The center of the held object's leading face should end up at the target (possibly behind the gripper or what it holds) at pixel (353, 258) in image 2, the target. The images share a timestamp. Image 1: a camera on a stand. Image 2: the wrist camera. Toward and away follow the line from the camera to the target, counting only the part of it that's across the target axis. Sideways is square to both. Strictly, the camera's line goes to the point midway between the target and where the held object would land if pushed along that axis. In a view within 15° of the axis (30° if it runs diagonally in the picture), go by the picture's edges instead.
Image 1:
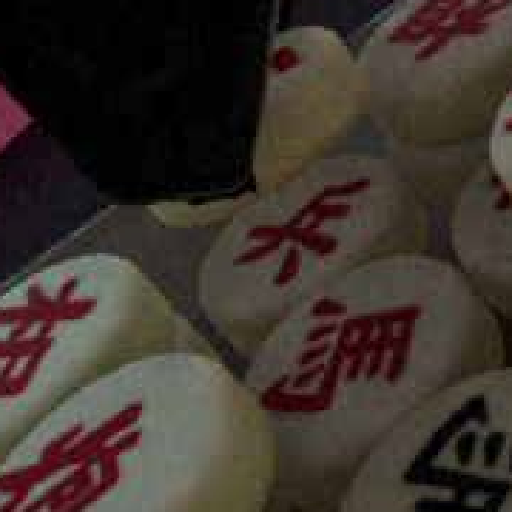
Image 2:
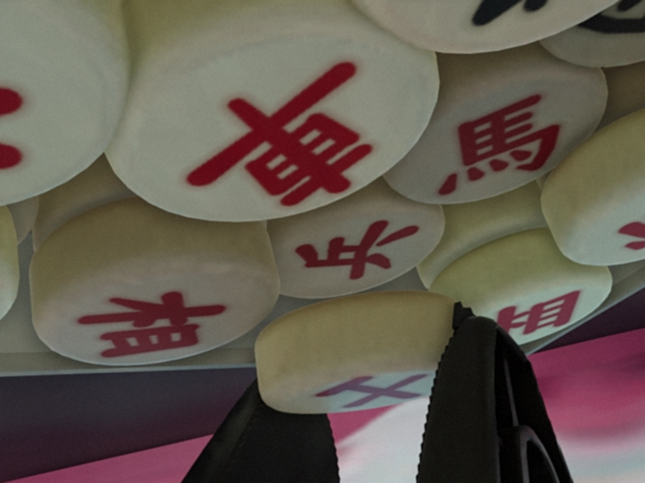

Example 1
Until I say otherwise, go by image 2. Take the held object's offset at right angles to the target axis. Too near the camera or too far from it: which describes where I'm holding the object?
Too near the camera.
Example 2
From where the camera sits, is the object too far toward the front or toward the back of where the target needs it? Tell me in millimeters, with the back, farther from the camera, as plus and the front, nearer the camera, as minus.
-3 mm
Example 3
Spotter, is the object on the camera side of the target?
Yes
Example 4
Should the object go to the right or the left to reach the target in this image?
The right
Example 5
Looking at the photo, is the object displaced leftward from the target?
Yes
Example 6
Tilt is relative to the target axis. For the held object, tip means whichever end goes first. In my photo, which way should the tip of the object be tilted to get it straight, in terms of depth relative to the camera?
Away from the camera
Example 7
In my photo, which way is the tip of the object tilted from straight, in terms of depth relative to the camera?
Toward the camera
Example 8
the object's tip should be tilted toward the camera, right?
no
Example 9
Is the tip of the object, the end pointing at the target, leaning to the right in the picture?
Yes
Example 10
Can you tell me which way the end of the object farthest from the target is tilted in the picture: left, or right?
Left
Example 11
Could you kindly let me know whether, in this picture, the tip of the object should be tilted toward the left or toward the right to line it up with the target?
The tip should be tilted toward the left.
